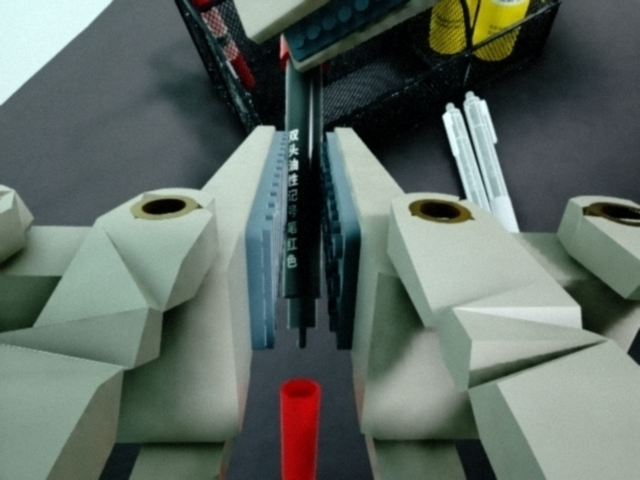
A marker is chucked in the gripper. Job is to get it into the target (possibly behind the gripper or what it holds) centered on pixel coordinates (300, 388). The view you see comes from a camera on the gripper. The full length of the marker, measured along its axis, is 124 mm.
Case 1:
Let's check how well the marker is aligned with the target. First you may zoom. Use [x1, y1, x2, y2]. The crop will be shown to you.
[140, 190, 400, 450]
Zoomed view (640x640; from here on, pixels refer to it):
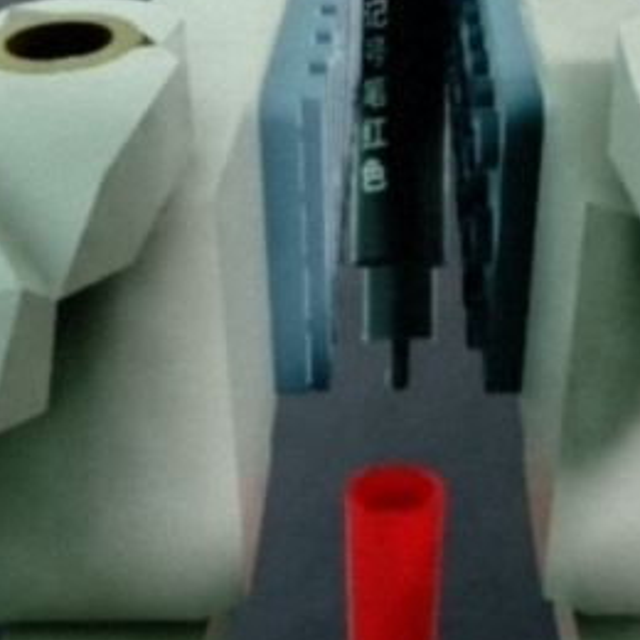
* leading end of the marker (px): x=398, y=391
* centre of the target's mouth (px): x=394, y=489
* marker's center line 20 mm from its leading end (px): x=400, y=177
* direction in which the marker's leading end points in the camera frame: [0.00, 0.96, -0.27]
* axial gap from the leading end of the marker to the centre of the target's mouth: 12.9 mm
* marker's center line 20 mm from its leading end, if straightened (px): x=402, y=177
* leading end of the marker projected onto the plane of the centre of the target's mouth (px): x=396, y=522
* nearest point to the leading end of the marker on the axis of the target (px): x=396, y=365

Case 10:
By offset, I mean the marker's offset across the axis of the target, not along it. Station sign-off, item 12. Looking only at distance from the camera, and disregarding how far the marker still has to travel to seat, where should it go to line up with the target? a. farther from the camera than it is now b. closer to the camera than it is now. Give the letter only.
a

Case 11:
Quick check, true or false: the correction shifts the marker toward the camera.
False

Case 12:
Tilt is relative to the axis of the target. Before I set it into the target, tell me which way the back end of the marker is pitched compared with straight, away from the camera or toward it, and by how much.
Away from the camera by 25°
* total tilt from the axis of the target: 25 degrees
